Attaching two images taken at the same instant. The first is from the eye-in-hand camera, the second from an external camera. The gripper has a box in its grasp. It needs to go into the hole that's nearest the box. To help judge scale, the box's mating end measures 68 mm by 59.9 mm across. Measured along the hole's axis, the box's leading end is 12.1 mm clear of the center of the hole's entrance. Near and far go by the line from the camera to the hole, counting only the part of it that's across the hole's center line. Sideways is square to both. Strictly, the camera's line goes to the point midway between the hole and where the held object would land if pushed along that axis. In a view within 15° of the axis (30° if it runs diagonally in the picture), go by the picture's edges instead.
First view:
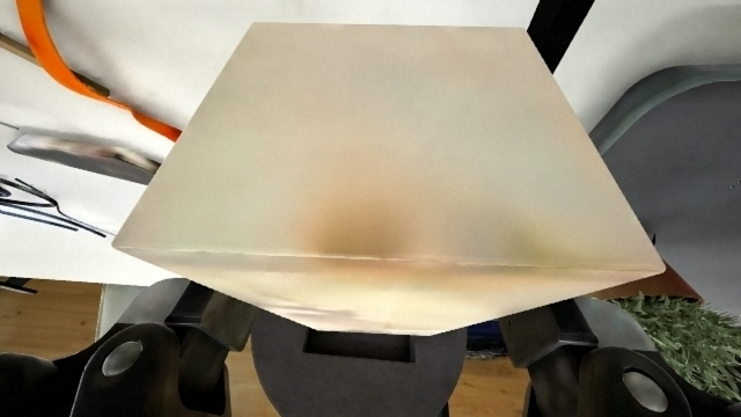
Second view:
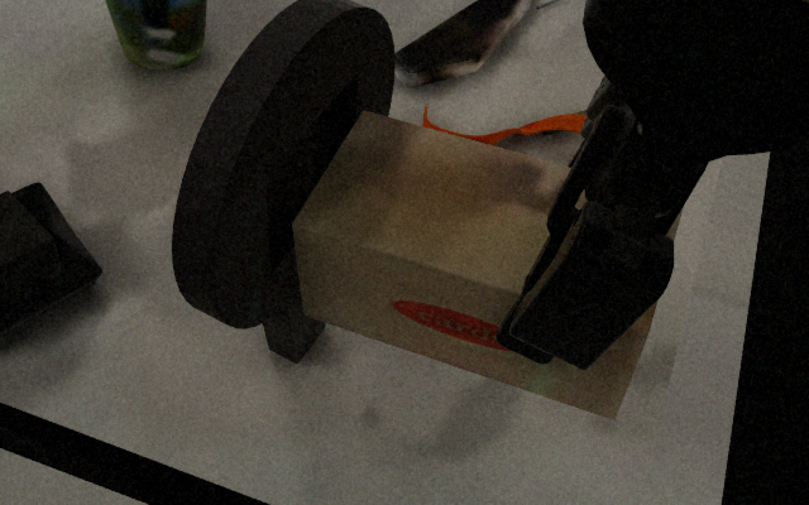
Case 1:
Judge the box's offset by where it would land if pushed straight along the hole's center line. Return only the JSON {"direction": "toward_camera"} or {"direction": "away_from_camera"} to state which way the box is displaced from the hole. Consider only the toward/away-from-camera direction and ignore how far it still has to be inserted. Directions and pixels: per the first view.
{"direction": "away_from_camera"}
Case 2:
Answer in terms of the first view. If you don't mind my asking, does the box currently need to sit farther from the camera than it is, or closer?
closer
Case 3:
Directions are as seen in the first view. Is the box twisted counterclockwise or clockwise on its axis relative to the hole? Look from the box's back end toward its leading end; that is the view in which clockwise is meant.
counterclockwise
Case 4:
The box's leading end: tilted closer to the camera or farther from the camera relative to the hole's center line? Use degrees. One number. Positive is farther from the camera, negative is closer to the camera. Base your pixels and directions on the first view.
5.6
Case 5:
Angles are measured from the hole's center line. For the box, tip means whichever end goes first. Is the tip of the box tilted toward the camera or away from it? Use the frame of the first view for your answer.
away
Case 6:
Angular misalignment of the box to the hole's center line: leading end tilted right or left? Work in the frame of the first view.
right
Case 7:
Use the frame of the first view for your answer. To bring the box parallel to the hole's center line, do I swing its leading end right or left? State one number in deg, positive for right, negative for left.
-5.0
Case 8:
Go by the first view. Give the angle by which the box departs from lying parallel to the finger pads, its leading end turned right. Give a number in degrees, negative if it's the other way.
-0.5
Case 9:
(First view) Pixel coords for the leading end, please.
(375, 282)
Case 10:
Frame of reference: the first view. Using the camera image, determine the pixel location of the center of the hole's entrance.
(364, 305)
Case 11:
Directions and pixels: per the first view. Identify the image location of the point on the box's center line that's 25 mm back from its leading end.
(375, 271)
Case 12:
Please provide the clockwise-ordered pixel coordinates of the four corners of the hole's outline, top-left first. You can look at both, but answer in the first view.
(321, 256), (413, 267), (415, 363), (302, 352)
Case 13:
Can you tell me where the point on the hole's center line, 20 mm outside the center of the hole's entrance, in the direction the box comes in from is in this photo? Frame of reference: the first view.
(367, 297)
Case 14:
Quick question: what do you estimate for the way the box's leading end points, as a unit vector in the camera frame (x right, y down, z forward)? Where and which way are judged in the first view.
[0.00, 0.51, 0.86]
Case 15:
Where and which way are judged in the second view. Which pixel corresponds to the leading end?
(332, 213)
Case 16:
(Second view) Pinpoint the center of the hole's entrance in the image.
(314, 174)
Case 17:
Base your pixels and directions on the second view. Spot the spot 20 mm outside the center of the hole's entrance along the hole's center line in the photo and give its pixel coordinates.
(355, 193)
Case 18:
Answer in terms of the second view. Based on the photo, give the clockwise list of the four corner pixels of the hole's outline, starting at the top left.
(358, 72), (352, 174), (270, 275), (265, 174)
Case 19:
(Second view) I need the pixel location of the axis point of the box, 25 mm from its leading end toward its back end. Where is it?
(387, 230)
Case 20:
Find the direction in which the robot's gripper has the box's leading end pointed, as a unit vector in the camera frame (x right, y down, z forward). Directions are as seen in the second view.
[-0.93, -0.29, 0.22]
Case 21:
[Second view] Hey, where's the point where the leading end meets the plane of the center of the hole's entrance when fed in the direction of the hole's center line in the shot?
(307, 201)
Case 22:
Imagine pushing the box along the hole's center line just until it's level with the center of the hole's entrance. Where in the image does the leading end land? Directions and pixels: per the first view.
(372, 287)
